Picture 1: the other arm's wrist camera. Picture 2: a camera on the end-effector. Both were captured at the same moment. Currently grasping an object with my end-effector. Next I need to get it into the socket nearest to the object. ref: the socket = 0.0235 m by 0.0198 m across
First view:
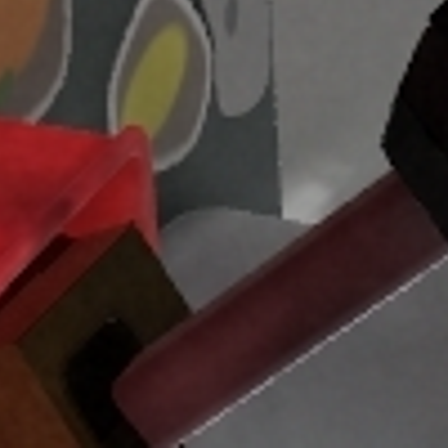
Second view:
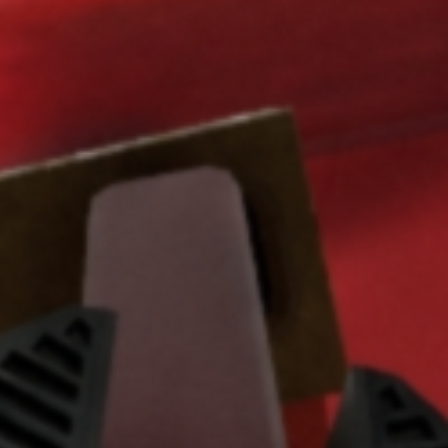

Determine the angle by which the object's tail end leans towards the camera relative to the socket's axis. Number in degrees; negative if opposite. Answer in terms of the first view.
-5
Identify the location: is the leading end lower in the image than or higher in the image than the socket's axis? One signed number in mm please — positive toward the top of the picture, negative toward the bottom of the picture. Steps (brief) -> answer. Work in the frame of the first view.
Leading end at [154, 402], socket at [116, 384]
Gap along the axis ≈ 4.1 mm
Pushed straight in, it lands at [140, 405]
Its miss has a component of 25.8 px toward the bottom of the picture
Scale that way ≈ 5.47 px/mm
Offset = 25.8 / 5.47 = 4.7 mm
=> -4.7
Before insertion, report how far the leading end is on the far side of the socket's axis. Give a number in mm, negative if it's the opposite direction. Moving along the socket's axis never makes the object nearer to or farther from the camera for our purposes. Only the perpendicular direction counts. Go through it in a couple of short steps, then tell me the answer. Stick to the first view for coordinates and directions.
Leading end at [154, 402], socket at [116, 384]
Gap along the axis ≈ 4.1 mm
Pushed straight in, it lands at [140, 405]
Its miss has a component of 17.0 px further from the camera
Scale that way ≈ 3.58 px/mm
Offset = 17.0 / 3.58 = 4.7 mm
=> 4.7
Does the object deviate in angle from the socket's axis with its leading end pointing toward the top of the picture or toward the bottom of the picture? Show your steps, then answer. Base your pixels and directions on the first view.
Leading end at [154, 402]
50 mm back along its center line: [318, 285]
If it were straight, that would be at [334, 358]
The difference has a component of 75.4 px toward the top of the picture
At about 5.76 px/mm, that's 75.4 / 5.76 = 13.1 mm
Its tail end leans asin(13.1 / 50) = 15° that way, so its leading end points toward the bottom of the picture
=> down
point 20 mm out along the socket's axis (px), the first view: [184, 367]
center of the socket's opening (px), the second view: [195, 275]
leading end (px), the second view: [170, 234]
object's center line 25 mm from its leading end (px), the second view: [174, 293]
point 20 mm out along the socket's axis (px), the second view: [221, 283]
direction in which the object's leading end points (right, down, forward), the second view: [0.03, -0.34, 0.94]
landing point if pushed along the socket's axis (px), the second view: [165, 233]
